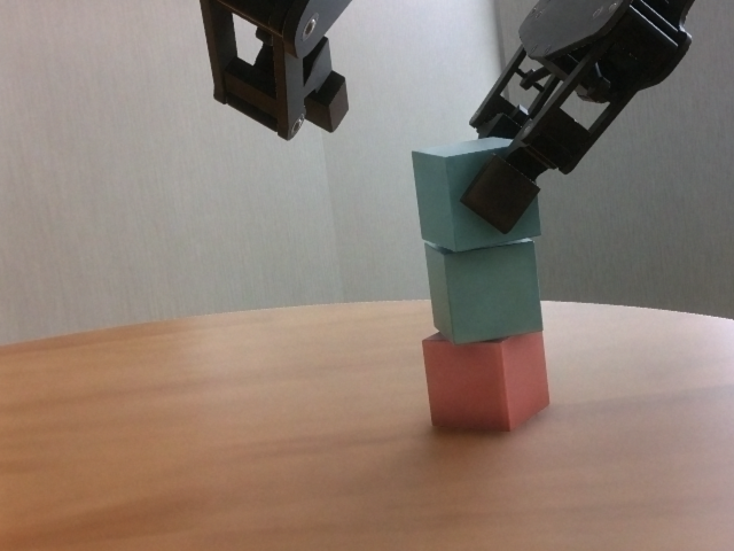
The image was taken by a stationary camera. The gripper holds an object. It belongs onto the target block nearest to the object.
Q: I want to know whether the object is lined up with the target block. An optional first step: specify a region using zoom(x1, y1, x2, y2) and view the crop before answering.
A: zoom(390, 110, 590, 310)
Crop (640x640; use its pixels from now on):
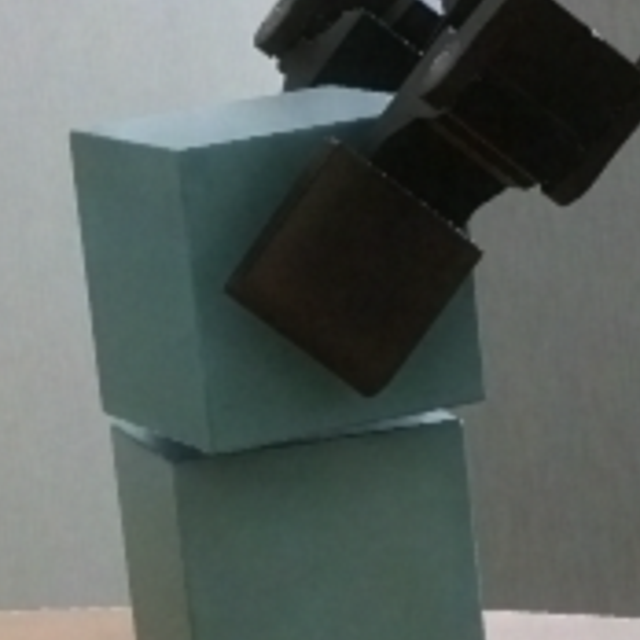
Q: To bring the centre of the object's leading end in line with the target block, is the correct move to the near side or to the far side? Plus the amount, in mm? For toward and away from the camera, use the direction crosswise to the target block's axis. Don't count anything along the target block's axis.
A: Hard to tell from this view: probably between 3 mm to the far side and 13 mm to the far side. A closer look or another angle would help.
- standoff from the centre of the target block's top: 2 mm
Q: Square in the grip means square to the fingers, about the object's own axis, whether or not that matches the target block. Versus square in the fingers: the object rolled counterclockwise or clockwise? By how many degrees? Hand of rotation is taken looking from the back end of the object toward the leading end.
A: 10° counterclockwise
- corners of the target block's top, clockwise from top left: x=106, y=422, x=381, y=380, x=465, y=416, x=171, y=463
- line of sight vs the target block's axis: 81°
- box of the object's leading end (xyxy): [100, 364, 489, 456]
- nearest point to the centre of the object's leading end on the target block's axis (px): x=278, y=403
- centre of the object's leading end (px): x=290, y=408
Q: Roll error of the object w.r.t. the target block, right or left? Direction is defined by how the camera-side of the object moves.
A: right
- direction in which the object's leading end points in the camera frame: [0.13, 0.97, 0.21]
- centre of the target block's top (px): x=280, y=419
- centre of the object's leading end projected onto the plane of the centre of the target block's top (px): x=292, y=425
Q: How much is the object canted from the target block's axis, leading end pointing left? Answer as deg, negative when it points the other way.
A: 0
